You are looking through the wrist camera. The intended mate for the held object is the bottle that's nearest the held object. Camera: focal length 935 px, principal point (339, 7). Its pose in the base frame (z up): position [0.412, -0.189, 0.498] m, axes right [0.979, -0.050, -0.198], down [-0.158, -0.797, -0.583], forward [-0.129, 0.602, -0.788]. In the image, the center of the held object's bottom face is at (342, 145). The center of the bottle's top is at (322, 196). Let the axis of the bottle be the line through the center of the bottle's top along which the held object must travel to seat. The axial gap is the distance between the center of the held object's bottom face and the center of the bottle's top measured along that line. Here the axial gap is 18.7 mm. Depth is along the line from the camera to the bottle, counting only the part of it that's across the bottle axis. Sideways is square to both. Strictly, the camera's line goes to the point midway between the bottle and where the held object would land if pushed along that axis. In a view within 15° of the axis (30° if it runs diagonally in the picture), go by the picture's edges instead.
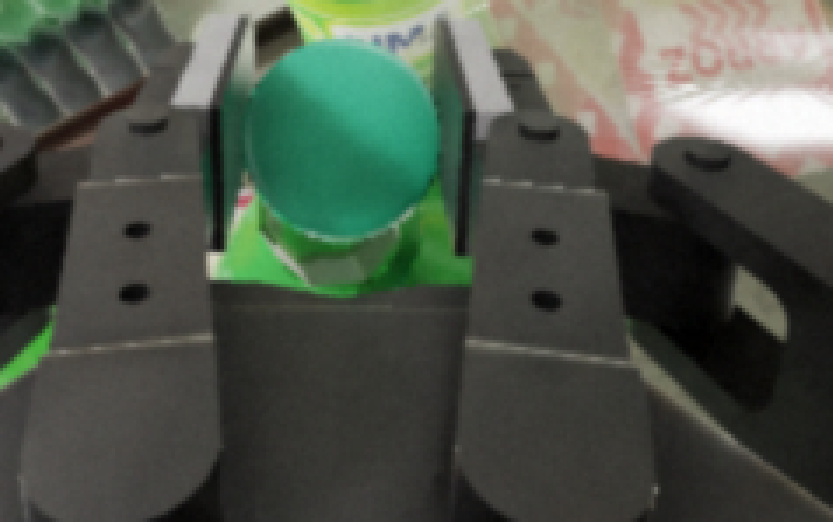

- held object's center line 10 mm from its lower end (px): (342, 139)
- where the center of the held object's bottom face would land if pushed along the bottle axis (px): (362, 193)
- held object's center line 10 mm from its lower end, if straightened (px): (330, 116)
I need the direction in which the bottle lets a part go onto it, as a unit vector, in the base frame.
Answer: [0.00, 0.00, -1.00]
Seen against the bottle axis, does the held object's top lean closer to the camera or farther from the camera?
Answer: closer
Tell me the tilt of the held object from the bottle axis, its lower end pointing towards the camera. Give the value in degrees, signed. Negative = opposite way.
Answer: -24
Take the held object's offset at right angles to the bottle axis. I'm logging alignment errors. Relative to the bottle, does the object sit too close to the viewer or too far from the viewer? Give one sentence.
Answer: It sits too close to the viewer.
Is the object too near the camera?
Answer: Yes
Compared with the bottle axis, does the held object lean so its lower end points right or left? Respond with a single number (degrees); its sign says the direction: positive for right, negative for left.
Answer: -1
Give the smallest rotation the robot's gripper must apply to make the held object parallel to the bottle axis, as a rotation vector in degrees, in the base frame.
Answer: [-23, -9, 0]
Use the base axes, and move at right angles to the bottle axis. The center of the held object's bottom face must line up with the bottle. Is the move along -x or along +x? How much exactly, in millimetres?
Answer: 7.4 mm -x
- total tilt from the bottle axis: 24°
